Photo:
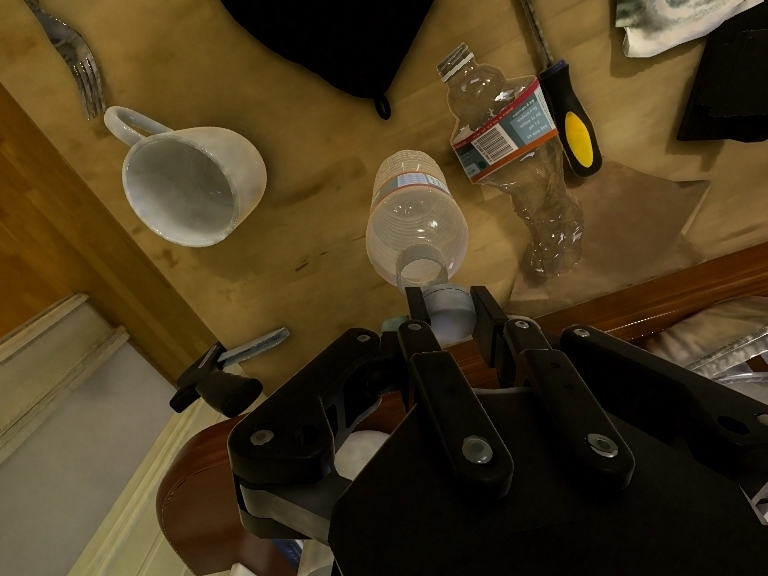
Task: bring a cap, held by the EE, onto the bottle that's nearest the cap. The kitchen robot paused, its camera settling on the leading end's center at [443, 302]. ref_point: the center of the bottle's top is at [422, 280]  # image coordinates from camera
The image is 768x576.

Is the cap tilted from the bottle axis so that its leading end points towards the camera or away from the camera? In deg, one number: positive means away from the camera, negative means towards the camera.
-15

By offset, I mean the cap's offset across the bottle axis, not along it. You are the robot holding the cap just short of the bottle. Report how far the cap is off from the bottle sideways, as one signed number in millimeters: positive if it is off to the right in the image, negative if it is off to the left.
+8 mm

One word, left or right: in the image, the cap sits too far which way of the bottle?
right

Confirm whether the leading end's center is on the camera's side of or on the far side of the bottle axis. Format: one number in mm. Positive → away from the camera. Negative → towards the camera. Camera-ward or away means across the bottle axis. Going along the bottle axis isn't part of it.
7
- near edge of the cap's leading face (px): [440, 283]
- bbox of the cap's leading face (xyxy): [415, 282, 471, 320]
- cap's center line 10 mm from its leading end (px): [446, 318]
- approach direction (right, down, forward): [0.02, -0.50, 0.87]
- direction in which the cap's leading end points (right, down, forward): [-0.05, -0.70, 0.71]
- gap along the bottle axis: 13 mm
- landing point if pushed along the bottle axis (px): [440, 288]
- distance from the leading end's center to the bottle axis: 11 mm
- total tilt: 15°
